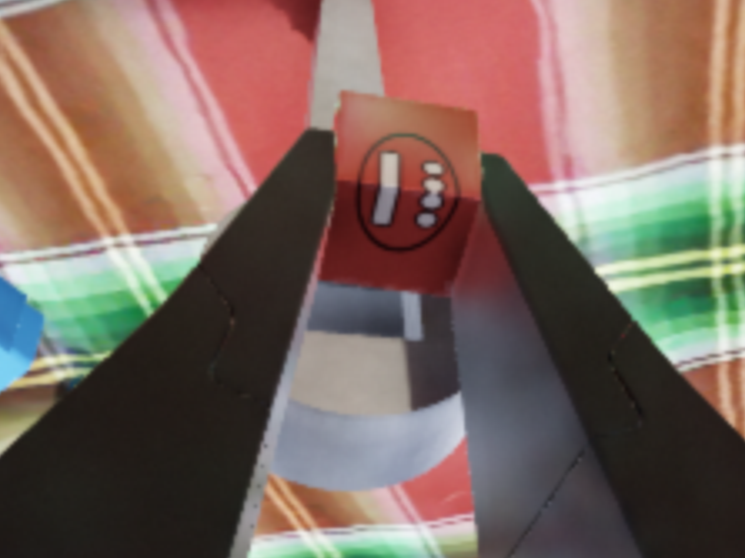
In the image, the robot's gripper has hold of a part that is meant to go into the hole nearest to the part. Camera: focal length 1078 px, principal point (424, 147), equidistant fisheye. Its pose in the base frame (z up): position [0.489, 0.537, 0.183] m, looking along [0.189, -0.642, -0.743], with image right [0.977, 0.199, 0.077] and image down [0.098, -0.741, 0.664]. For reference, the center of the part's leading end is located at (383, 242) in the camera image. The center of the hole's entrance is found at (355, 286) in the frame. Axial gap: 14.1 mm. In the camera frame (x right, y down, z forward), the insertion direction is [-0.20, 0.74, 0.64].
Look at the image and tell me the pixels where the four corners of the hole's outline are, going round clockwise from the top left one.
(291, 235), (414, 246), (422, 340), (289, 329)
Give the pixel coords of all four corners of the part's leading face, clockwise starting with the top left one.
(320, 189), (448, 207), (452, 300), (312, 281)
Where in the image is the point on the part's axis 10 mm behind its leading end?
(397, 186)
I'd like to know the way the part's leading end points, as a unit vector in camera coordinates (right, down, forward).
[-0.20, 0.75, 0.63]
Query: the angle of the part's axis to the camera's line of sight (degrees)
46
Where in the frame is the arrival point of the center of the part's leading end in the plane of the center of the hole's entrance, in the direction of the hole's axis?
(366, 311)
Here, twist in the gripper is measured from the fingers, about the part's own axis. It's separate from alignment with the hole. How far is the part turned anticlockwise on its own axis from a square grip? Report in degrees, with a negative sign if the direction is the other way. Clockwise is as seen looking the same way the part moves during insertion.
0
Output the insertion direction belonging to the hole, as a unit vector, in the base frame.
[0.00, -1.00, 0.00]
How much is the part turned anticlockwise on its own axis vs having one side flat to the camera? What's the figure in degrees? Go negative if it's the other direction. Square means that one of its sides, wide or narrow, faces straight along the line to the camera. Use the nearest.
9
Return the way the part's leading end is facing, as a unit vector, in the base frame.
[0.00, -1.00, 0.02]
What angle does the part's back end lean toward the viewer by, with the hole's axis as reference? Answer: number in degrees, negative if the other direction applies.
-1
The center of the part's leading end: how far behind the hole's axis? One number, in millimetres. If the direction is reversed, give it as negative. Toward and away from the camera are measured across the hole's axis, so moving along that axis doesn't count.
-4.1
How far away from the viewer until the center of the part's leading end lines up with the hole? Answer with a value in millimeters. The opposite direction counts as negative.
4.1
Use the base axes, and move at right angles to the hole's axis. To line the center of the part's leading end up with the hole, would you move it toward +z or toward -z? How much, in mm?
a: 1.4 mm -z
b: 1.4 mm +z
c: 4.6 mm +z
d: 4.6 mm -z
d
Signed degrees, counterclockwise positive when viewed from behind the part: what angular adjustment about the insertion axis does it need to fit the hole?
+3
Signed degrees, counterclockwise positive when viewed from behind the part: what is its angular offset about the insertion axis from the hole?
-3
